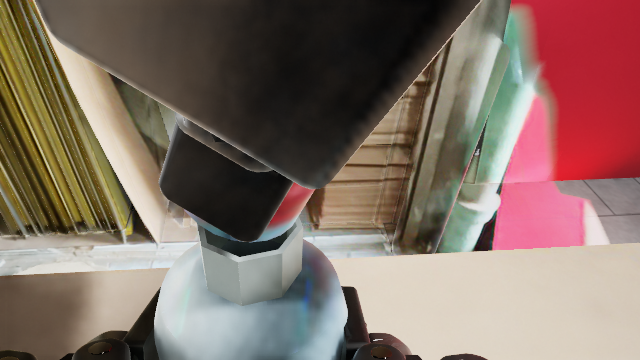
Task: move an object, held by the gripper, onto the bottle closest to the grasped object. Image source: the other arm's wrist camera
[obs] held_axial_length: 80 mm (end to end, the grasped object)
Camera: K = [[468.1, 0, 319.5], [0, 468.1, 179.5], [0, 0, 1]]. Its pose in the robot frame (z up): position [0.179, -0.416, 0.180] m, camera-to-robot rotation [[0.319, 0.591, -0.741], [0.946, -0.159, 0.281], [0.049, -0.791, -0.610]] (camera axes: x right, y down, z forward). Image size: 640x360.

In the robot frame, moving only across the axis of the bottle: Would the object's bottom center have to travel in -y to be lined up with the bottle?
no
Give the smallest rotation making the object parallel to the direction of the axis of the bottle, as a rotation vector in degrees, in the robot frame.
[18, -14, 0]
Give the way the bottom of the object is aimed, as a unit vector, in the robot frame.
[-0.24, -0.30, -0.92]
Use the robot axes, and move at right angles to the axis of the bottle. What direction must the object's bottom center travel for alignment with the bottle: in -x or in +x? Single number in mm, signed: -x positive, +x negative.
-4
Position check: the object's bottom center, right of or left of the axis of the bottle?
left
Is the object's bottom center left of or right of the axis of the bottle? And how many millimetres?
left, 1 mm
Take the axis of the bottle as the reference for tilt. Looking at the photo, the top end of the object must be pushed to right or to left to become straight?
left
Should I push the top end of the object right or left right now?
Left
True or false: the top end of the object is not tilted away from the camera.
True
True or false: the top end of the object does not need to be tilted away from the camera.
False
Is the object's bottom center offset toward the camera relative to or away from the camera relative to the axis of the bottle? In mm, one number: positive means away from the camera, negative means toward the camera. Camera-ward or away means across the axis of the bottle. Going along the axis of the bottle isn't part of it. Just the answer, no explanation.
3
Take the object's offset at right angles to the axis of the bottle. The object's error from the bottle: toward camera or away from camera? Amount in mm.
Away from camera, 3 mm.
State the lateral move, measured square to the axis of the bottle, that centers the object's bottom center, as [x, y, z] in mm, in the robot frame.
[3.6, 0.8, 0.0]
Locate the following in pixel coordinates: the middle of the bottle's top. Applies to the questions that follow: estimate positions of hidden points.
(249, 221)
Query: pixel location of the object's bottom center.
(241, 187)
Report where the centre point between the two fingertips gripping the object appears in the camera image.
(244, 160)
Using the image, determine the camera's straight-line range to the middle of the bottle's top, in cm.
11.3 cm
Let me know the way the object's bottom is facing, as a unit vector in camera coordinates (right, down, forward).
[-0.41, 0.64, 0.65]
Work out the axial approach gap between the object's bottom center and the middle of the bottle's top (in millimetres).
8 mm
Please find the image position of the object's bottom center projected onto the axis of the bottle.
(247, 196)
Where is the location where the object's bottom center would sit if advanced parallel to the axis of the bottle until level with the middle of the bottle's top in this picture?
(242, 212)
